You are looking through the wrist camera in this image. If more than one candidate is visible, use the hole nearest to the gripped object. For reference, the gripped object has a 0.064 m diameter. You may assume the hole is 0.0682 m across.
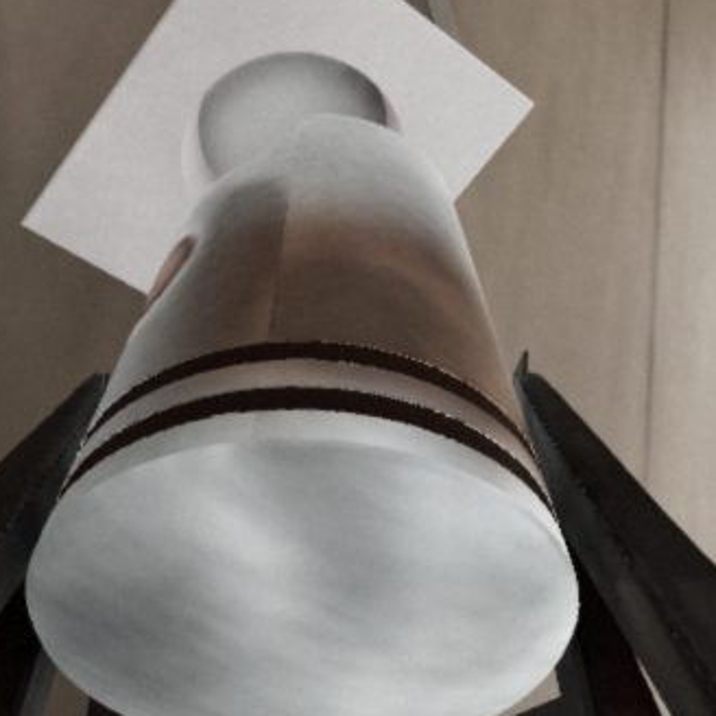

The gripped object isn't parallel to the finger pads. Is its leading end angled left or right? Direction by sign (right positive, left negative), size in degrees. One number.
0
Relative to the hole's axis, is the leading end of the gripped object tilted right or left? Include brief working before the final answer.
Leading end at (322, 233)
50 mm back along its center line: (312, 428)
If it were straight, that would be at (342, 392)
The difference has a component of 32.5 px left
At about 6.4 px/mm, that's 32.5 / 6.4 = 5.1 mm
Its tail end leans asin(5.1 / 50) = 6° that way, so its leading end points right
=> right
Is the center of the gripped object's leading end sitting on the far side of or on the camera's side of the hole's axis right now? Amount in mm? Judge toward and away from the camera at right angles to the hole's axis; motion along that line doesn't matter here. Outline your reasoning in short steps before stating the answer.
Leading end at (322, 233), hole at (295, 161)
Gap along the axis ≈ 37.3 mm
Pushed straight in, it lands at (315, 173)
Its miss has a component of 13.6 px away from the camera
Scale that way ≈ 3.05 px/mm
Offset = 13.6 / 3.05 = 4.5 mm
=> 4.5 mm to the far side
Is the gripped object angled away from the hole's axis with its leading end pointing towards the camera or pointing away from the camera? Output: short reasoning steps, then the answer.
If it were straight, the gripped object would be seen about 29° from end-on
It's seen about 37° from end-on
Its tail end leans 37 - 29 = 8° away from the camera, so its leading end points towards the camera
=> towards
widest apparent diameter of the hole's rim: 224 px
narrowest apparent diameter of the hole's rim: 209 px
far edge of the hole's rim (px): (303, 261)
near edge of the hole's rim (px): (285, 51)
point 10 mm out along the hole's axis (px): (295, 174)
